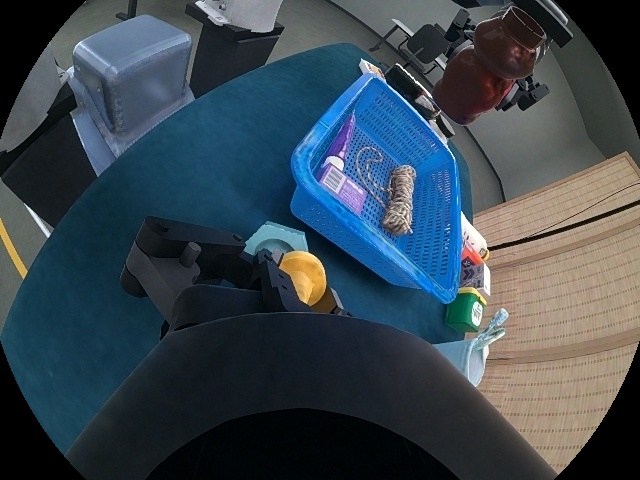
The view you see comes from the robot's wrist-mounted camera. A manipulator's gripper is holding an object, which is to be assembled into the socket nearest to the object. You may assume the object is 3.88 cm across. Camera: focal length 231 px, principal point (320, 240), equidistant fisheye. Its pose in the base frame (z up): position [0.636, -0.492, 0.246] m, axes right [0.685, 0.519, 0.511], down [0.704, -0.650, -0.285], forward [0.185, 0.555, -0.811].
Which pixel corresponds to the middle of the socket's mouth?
(274, 262)
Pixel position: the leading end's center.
(298, 275)
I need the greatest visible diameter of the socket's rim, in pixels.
48 px
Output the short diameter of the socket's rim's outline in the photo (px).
44 px
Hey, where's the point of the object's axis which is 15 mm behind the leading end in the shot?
(297, 283)
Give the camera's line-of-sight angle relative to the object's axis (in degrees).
21°
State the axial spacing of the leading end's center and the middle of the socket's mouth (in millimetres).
29.1 mm
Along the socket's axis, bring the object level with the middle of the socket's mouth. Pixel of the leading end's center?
(301, 262)
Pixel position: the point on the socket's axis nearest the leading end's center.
(268, 274)
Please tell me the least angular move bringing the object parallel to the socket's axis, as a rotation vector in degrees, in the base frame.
[1, 0, 0]
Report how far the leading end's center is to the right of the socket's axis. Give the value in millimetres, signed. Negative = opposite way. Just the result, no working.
22.0
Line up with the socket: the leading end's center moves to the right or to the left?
Left
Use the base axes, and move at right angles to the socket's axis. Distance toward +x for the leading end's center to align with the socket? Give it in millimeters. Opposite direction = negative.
-16.3
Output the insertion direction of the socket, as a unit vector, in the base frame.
[0.00, 0.68, -0.74]
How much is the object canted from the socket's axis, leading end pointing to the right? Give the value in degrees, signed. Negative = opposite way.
0
